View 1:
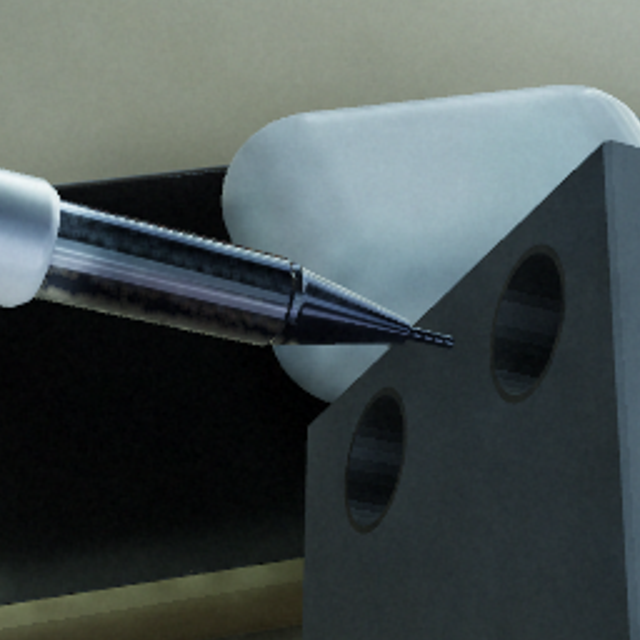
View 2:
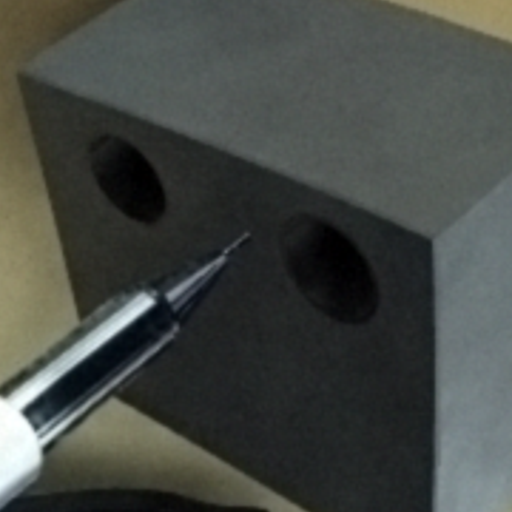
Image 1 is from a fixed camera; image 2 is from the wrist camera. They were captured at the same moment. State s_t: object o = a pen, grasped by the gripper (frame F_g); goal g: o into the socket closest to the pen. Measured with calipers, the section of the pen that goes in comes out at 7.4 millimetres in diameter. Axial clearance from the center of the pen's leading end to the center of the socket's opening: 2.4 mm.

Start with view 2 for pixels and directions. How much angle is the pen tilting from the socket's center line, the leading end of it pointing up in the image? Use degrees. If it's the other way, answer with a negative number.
+1

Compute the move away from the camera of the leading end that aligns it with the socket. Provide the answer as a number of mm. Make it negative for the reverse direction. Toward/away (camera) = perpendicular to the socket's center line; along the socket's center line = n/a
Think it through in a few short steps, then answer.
View 2: leading end at (246, 237), socket at (328, 269)
View 1: leading end at (451, 342), socket at (526, 323)
Let g be the gap along the axis, d the offset away from view 2's camera, and s the offset downward in view 2
s ≈ -7.4 mm
In view 2 it looks 4.3 mm out along the axis: 0.8 g + 0.6 d + 0.02 s = 4.3
In view 1 it looks 2.8 mm across the axis (down is positive): 0.98 d + 0.18 s = 2.8
Solving: g = 2.4 mm, d = 4.2 mm
=> -4.2

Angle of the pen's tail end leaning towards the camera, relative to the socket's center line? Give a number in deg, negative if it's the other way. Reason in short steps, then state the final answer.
Leading end at (246, 237)
30 mm back along its center line: (42, 404)
If it were straight, that would be at (37, 403)
The difference has a component of 3.5 px towards the camera
At about 4.53 px/mm, that's 3.5 / 4.53 = 0.8 mm
Its tail end leans asin(0.8 / 30) = 2° that way, so its leading end points away from the camera
=> +2

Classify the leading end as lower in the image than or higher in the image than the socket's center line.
Higher
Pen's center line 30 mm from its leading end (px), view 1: (94, 259)
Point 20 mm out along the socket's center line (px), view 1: (288, 272)
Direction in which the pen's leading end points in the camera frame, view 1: [0.83, 0.27, 0.48]
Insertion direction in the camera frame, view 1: [0.85, 0.25, 0.47]
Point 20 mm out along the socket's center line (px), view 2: (196, 379)
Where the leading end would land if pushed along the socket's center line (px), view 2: (261, 225)
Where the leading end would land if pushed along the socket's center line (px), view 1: (477, 348)

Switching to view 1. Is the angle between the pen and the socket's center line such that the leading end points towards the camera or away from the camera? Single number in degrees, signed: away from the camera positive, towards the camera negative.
+1
